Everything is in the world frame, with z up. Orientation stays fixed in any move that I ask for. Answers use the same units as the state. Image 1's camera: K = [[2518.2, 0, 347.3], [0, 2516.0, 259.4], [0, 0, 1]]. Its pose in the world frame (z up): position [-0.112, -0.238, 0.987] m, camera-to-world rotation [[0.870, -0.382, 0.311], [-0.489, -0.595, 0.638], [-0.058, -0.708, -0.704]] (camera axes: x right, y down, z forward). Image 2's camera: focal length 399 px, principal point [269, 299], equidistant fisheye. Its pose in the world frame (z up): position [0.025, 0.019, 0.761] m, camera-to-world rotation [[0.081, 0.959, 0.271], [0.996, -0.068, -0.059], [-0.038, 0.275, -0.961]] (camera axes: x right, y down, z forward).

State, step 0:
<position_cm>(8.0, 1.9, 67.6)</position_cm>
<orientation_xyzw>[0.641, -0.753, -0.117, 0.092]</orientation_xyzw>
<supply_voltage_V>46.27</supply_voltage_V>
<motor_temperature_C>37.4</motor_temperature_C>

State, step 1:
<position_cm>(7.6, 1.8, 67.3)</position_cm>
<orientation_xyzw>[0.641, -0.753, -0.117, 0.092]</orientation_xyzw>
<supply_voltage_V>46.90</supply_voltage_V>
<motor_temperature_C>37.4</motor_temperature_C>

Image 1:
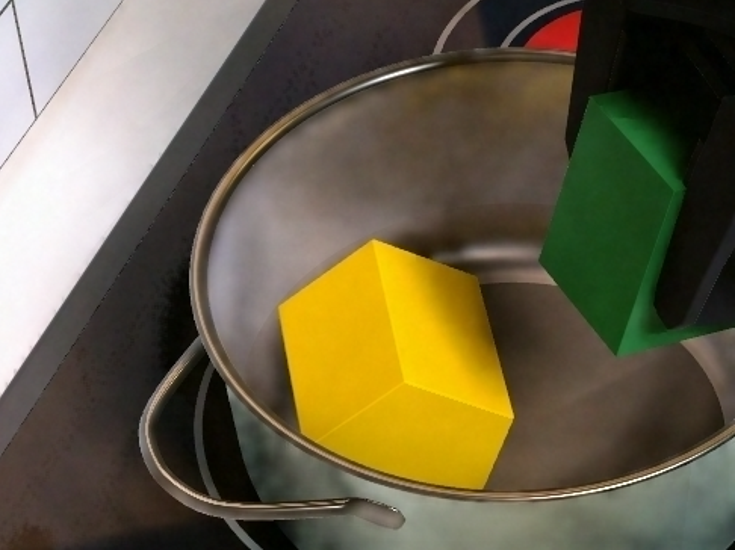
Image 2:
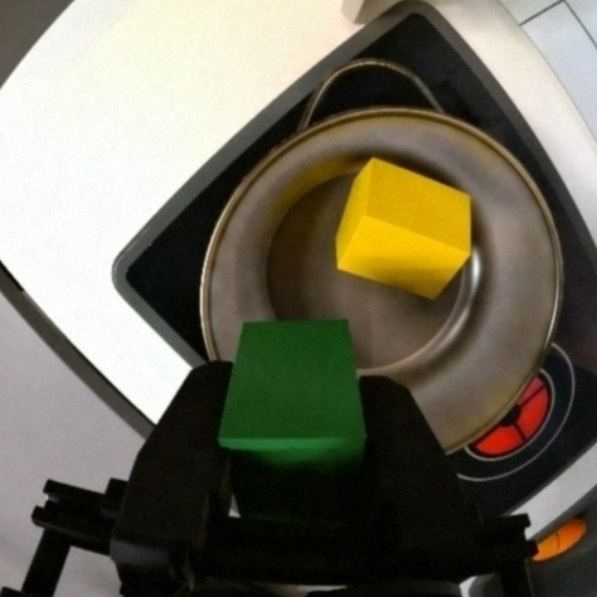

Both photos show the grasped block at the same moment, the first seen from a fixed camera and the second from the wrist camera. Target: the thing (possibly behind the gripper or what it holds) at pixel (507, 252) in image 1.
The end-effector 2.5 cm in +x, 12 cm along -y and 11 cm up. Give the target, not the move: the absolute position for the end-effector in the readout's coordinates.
(10.1, -10.2, 78.3)
